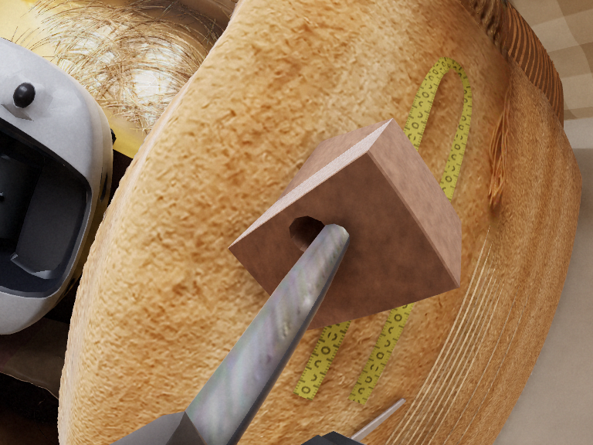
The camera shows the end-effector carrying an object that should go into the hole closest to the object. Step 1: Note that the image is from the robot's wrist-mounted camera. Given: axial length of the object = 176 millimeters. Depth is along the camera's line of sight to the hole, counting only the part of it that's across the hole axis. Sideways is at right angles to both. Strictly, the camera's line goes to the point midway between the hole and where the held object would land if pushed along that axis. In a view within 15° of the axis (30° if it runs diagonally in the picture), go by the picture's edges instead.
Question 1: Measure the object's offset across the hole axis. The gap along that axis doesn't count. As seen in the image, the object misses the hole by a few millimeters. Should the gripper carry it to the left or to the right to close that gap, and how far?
To the left, 7 mm

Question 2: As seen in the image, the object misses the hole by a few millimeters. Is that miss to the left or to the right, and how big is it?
To the right, 7 mm

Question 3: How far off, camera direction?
10 mm too close to the camera.

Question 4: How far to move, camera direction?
10 mm away from the camera.
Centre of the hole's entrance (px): (310, 236)
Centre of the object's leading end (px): (335, 237)
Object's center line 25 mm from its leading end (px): (302, 290)
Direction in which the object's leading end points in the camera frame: [0.43, -0.52, 0.74]
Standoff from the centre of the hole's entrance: 4 mm
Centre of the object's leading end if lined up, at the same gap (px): (304, 243)
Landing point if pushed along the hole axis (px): (339, 229)
